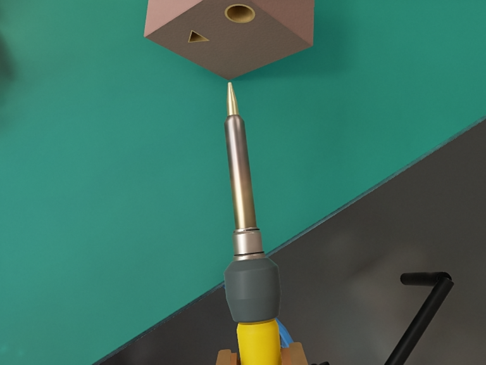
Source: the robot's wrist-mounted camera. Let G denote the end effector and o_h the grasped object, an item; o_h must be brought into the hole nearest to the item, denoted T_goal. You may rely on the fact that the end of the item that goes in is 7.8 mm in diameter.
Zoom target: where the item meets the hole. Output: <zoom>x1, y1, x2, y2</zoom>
<zoom>140, 0, 330, 190</zoom>
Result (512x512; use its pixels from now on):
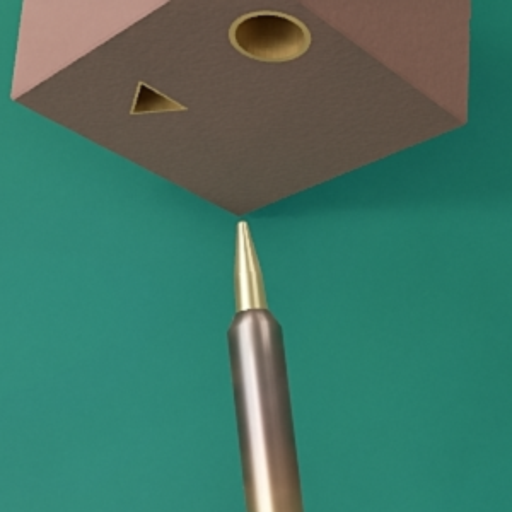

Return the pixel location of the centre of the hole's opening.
[269, 37]

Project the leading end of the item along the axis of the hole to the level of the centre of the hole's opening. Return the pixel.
[258, 6]

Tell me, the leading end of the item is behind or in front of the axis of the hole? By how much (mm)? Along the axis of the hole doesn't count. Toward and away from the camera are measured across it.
7.2 mm in front

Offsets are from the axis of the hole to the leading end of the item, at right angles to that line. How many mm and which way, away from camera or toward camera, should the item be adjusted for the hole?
7.2 mm away from the camera.

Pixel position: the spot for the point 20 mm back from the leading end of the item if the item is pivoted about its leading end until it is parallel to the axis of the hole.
[231, 354]

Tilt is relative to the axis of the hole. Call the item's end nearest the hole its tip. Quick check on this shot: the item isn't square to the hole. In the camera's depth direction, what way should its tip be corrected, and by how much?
Away from the camera, 3°

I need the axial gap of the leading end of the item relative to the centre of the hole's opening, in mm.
34.7

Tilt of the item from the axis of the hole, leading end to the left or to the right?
left

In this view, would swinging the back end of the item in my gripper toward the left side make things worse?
No

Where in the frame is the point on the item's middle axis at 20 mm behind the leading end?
[257, 357]

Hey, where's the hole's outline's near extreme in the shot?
[271, 15]

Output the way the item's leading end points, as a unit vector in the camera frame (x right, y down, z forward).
[-0.11, -0.98, 0.15]

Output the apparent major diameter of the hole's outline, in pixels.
70

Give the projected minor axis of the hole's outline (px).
43
